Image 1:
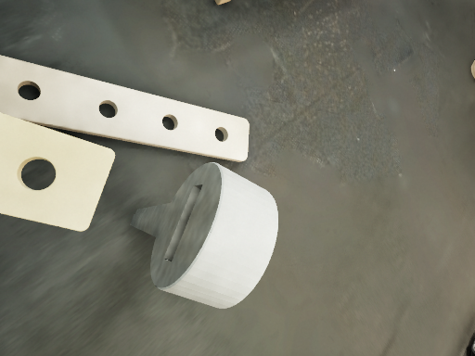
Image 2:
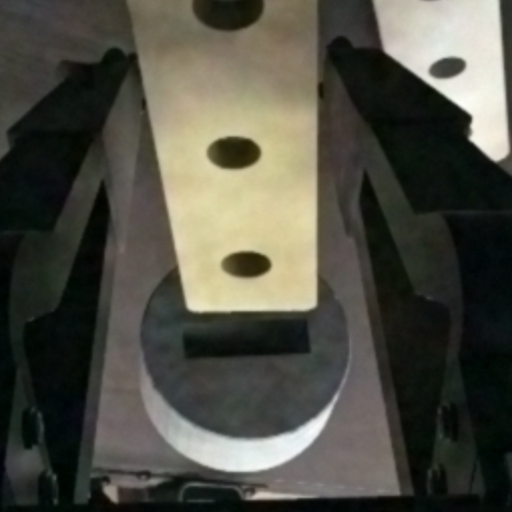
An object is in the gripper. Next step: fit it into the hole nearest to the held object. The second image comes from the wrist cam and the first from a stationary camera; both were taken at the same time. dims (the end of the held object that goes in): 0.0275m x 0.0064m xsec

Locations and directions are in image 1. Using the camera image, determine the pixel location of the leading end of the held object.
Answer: (103, 190)
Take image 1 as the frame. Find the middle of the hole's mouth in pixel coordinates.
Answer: (183, 221)
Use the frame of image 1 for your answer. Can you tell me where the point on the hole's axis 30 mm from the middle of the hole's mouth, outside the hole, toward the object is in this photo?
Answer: (106, 187)
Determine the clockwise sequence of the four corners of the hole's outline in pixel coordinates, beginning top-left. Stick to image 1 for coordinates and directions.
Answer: (193, 185), (202, 184), (171, 261), (163, 258)
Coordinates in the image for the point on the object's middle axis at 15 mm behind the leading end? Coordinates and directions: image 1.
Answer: (53, 176)
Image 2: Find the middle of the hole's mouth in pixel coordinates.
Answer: (246, 338)
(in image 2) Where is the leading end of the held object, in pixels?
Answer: (252, 299)
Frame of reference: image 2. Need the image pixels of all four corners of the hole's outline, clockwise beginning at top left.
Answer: (182, 323), (306, 318), (310, 353), (184, 358)
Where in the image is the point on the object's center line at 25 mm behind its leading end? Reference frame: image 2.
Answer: (247, 235)
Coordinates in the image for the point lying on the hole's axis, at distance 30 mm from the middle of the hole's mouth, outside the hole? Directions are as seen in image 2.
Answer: (258, 284)
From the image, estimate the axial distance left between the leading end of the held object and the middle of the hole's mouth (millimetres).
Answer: 31
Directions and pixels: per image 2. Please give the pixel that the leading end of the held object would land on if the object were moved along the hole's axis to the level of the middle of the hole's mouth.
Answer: (240, 353)
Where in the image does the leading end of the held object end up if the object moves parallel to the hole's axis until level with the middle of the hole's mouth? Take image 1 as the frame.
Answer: (185, 226)
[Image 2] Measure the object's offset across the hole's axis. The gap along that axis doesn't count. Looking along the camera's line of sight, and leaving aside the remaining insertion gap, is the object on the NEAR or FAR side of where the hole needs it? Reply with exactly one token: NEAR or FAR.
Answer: NEAR
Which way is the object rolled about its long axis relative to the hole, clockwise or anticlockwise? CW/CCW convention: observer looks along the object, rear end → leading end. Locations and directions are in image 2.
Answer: Clockwise
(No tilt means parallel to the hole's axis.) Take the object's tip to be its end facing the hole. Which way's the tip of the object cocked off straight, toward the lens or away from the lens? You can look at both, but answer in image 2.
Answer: Toward
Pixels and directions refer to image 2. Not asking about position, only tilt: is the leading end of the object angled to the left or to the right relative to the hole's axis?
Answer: Right
